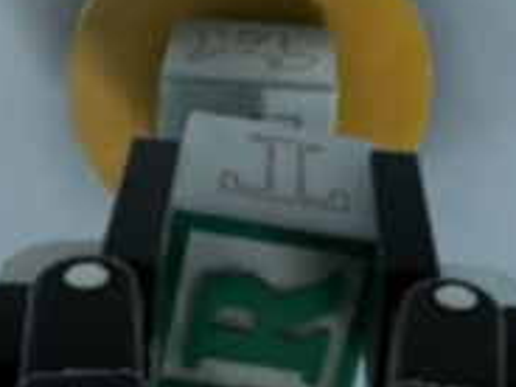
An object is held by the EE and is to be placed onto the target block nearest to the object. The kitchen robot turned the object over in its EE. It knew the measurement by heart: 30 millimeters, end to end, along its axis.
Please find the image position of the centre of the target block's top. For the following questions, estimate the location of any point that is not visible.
(244, 163)
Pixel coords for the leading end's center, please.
(267, 207)
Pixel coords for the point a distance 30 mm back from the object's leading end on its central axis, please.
(262, 319)
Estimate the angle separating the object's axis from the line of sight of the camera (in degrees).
30°
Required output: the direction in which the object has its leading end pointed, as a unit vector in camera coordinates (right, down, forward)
[-0.06, -0.28, 0.96]
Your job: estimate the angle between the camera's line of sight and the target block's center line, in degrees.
26°
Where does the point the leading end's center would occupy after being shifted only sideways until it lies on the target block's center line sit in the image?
(240, 203)
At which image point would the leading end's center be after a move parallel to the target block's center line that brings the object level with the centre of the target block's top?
(269, 166)
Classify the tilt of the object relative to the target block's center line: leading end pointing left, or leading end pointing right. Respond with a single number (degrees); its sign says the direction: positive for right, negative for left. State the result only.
0
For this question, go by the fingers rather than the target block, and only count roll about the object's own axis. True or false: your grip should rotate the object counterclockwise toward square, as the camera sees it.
True
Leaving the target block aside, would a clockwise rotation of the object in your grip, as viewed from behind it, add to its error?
Yes
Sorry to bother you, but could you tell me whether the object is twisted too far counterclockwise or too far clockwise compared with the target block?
Clockwise
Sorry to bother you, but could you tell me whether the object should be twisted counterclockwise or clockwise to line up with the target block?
Counterclockwise
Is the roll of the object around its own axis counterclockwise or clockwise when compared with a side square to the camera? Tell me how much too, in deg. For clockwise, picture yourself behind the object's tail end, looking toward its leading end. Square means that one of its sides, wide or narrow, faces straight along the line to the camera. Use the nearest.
Clockwise, 8°
